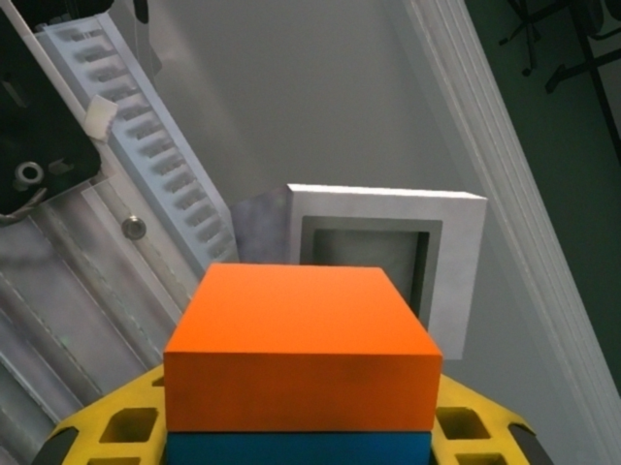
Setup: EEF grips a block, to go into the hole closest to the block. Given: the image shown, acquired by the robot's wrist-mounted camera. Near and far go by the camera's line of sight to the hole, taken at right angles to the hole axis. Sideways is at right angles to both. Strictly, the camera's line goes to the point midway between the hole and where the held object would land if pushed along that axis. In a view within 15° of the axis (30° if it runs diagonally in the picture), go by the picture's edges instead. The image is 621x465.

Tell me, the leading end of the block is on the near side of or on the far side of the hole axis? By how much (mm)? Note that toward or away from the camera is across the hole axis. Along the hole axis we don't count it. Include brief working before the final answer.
Leading end at (294, 342), hole at (367, 286)
Gap along the axis ≈ 56.9 mm
Pushed straight in, it lands at (280, 283)
Its miss has a component of 42.5 px to the near side
Scale that way ≈ 1.92 px/mm
Offset = 42.5 / 1.92 = 22.1 mm
=> near side, 22.1 mm
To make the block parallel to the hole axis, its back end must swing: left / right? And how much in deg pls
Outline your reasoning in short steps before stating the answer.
Leading end at (294, 342)
50 mm back along its center line: (299, 451)
If it were straight, that would be at (318, 449)
The difference has a component of 16.8 px left
At about 4.45 px/mm, that's 16.8 / 4.45 = 3.8 mm
Its back end leans asin(3.8 / 50) = 4° that way, so its leading end points right
=> right, 4°
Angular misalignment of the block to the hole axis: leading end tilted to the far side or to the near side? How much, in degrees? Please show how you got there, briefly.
Leading end at (294, 342)
50 mm back along its center line: (299, 451)
If it were straight, that would be at (318, 449)
The difference has a component of 7.2 px to the near side
At about 3.69 px/mm, that's 7.2 / 3.69 = 2.0 mm
Its back end leans asin(2.0 / 50) = 2° that way, so its leading end points to the far side
=> far side, 2°
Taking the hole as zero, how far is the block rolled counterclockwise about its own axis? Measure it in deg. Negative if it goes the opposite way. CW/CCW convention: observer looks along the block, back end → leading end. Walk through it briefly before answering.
Across its leading end, its midline runs from (211, 341) to (374, 343)
Matched to the hole, that would run from (211, 339) to (374, 344)
So it's rolled about 1° counterclockwise
=> +1
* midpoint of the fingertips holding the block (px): (295, 358)
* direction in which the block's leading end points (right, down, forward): [-0.06, -0.24, 0.97]
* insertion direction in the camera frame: [-0.15, -0.24, 0.96]
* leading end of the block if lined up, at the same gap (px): (412, 343)
